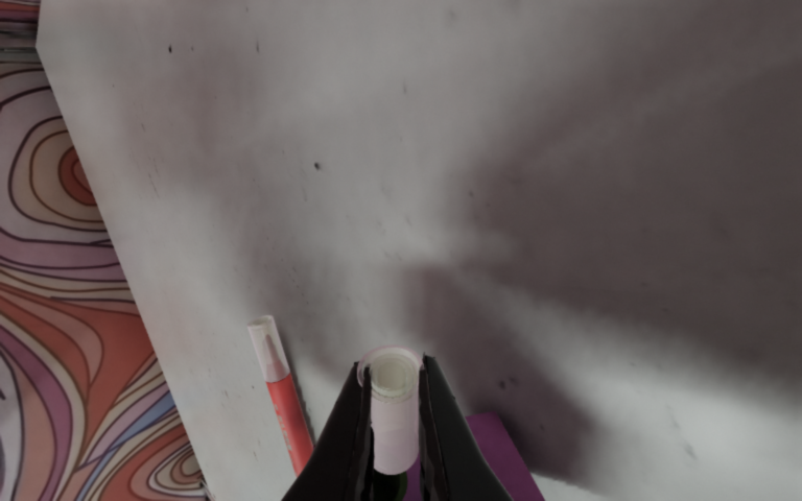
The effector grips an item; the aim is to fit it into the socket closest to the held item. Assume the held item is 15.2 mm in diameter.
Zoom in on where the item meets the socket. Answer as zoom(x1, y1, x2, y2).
zoom(190, 221, 470, 501)
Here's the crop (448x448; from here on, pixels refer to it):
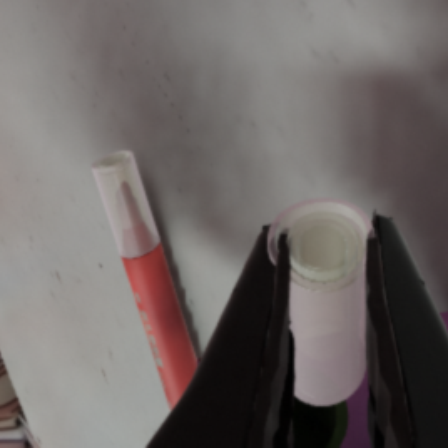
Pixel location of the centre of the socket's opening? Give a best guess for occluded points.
[289, 416]
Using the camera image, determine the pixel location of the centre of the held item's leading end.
[323, 359]
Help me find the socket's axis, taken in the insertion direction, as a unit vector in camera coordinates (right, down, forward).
[0.00, 0.90, 0.43]
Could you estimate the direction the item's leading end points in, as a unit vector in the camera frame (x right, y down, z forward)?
[-0.01, 0.77, 0.64]
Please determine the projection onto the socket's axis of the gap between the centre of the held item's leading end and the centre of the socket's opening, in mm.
8
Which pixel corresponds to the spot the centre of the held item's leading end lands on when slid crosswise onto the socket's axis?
[288, 384]
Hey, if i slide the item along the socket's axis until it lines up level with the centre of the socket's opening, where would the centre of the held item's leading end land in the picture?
[323, 391]
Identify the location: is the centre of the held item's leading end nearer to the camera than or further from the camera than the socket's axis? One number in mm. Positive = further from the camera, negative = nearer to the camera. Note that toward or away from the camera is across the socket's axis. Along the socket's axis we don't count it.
4
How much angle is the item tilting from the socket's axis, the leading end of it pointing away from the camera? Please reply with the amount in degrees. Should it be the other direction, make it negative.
14.4
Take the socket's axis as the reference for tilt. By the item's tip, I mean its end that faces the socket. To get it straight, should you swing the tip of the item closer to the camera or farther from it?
closer
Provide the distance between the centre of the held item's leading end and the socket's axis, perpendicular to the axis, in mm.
7
